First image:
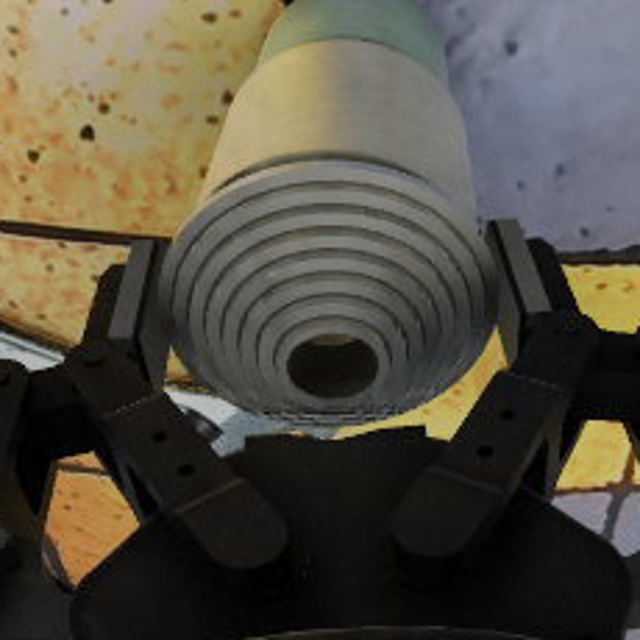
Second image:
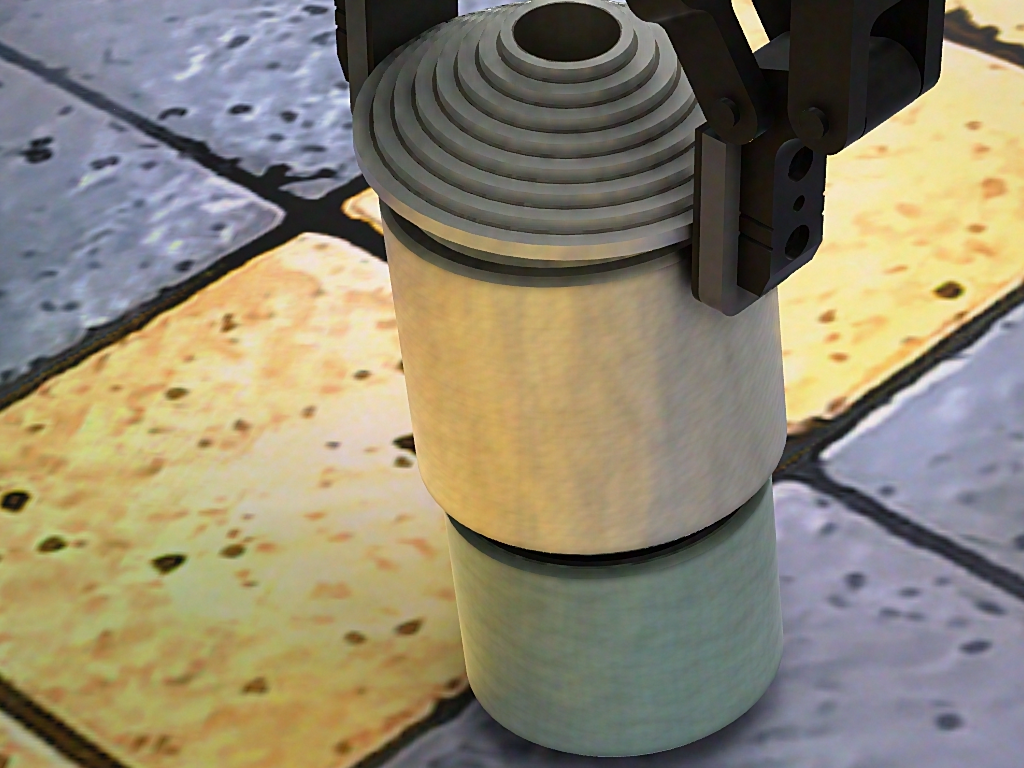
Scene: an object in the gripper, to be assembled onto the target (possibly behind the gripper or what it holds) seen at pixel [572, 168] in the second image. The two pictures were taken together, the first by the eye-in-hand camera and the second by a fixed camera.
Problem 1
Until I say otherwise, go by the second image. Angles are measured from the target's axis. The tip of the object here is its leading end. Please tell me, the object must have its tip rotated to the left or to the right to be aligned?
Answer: To the right.
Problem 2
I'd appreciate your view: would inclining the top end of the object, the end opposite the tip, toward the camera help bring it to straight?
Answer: No
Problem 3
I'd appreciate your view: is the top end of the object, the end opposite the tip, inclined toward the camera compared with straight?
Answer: Yes
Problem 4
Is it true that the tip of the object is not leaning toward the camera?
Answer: Yes
